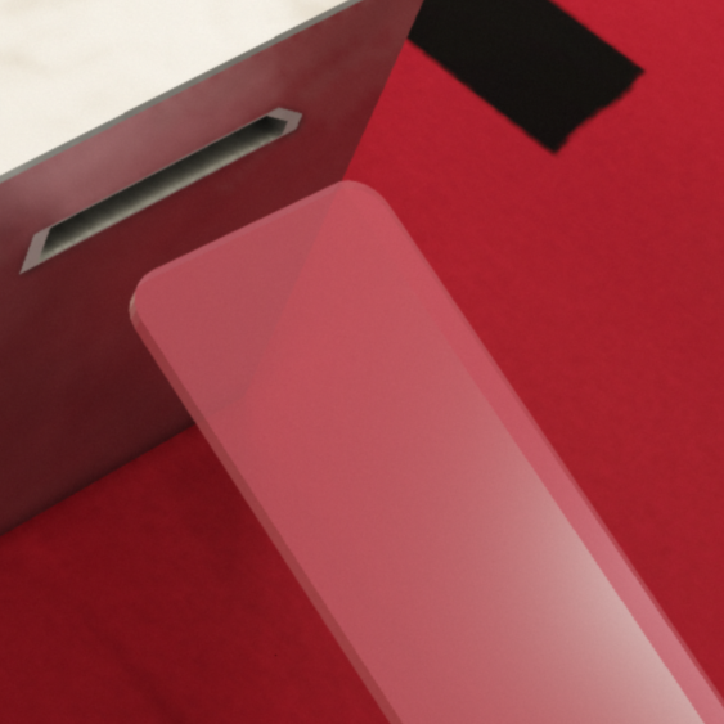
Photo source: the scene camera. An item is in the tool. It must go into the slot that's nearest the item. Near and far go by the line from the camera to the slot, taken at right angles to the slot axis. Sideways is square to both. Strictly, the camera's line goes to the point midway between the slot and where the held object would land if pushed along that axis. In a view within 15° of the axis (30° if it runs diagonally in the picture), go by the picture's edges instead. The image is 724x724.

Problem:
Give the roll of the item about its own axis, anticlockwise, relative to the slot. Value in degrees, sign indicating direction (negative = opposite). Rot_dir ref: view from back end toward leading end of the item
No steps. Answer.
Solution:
9
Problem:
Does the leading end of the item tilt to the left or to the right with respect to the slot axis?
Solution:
right
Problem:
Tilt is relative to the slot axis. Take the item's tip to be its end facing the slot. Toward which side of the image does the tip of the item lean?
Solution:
Right
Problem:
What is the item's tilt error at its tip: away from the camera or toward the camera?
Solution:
The tip is off by 4° toward the camera.
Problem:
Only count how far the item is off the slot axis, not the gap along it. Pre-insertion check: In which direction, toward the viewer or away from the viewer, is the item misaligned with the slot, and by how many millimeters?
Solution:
Away from the viewer, 8.7 mm
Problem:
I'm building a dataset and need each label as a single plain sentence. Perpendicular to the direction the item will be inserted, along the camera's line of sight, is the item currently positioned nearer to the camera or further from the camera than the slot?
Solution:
It is positioned further from the camera.
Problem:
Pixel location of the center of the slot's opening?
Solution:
(169, 179)
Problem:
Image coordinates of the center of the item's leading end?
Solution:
(244, 230)
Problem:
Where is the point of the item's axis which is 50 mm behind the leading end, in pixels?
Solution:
(491, 603)
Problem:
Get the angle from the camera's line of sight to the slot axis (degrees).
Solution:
69 deg
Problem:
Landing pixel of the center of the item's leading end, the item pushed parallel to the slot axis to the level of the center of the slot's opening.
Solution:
(202, 187)
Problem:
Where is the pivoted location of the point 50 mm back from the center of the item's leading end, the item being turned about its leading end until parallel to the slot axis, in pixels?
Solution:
(553, 543)
